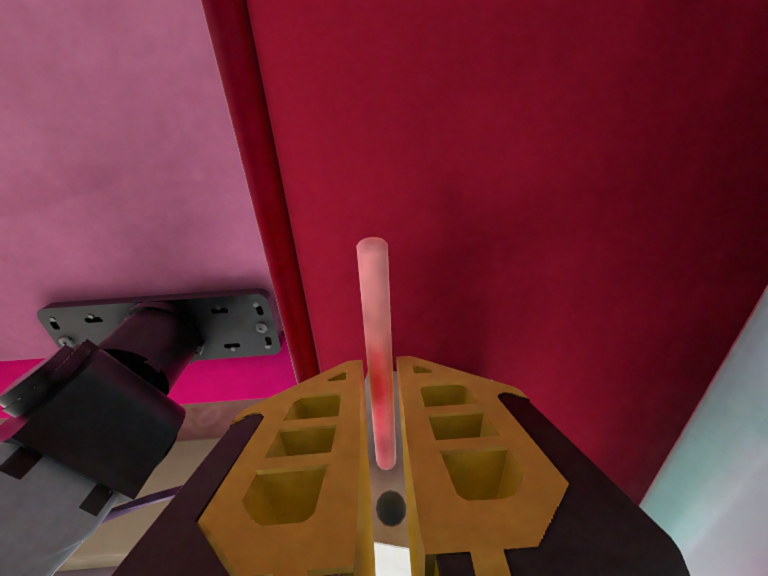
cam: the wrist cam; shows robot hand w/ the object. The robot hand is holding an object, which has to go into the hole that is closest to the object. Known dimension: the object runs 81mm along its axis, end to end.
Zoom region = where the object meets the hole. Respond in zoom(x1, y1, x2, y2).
zoom(310, 376, 510, 576)
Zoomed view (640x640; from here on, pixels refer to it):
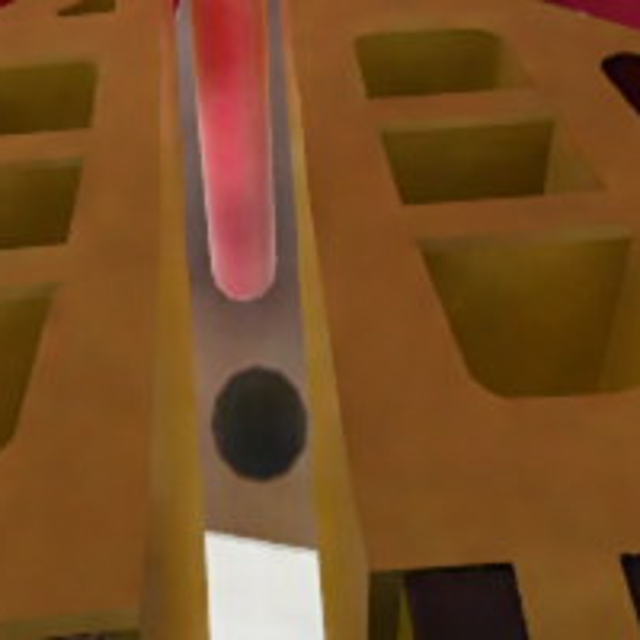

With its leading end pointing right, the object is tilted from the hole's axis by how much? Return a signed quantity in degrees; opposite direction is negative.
0
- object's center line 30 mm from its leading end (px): (231, 79)
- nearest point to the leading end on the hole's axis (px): (257, 400)

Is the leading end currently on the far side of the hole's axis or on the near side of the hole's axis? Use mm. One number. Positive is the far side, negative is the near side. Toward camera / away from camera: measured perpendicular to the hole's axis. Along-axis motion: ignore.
13
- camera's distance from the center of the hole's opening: 12.5 cm
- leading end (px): (244, 268)
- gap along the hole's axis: 4 mm
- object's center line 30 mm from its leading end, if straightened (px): (228, 79)
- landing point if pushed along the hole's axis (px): (245, 290)
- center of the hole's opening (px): (259, 421)

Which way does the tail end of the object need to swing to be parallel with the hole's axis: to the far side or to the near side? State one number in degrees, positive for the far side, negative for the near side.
0
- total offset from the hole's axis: 13 mm
